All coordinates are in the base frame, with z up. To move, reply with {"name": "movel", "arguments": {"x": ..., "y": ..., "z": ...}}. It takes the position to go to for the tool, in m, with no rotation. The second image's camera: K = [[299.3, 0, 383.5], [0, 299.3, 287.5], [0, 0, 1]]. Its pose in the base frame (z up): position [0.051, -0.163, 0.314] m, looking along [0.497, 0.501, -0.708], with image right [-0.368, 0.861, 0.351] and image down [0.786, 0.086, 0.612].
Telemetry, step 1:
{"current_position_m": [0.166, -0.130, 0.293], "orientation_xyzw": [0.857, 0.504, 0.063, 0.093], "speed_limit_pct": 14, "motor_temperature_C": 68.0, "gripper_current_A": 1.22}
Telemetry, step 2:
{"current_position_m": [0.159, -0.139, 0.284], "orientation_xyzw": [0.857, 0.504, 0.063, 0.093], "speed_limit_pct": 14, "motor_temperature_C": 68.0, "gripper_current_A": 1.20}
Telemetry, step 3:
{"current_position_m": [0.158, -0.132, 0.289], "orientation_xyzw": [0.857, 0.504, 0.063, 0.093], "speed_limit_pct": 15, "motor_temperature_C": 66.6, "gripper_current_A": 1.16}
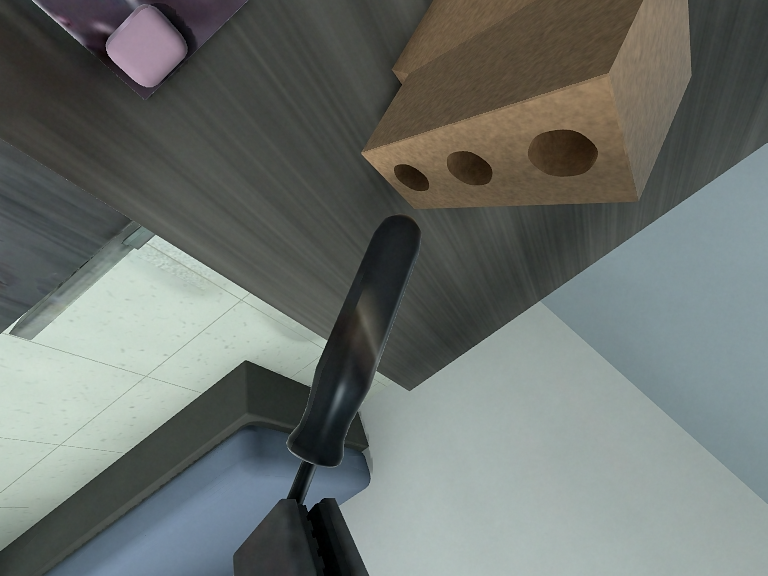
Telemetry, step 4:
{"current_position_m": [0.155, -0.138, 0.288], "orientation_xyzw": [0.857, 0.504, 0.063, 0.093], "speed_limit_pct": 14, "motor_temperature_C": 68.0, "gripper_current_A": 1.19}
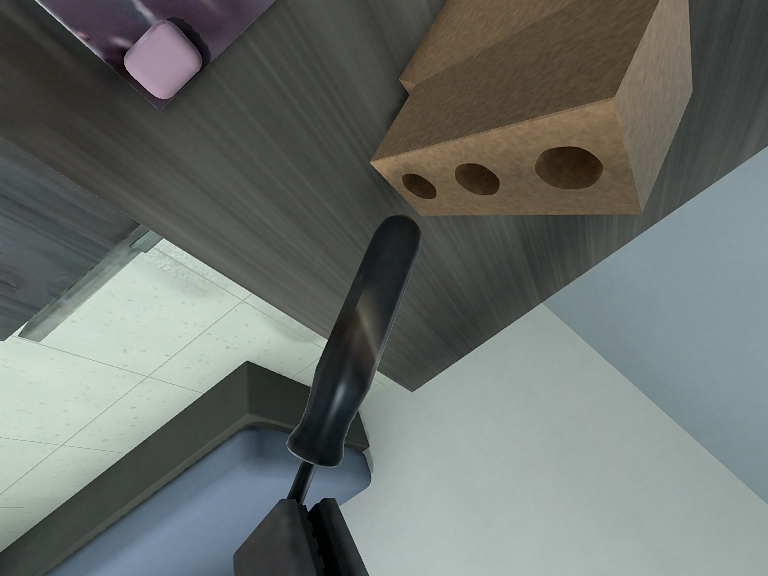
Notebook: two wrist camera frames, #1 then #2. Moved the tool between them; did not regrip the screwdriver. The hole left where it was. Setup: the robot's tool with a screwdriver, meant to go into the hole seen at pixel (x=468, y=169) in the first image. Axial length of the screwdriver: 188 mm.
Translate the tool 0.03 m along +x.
{"name": "movel", "arguments": {"x": 0.185, "y": -0.138, "z": 0.288}}
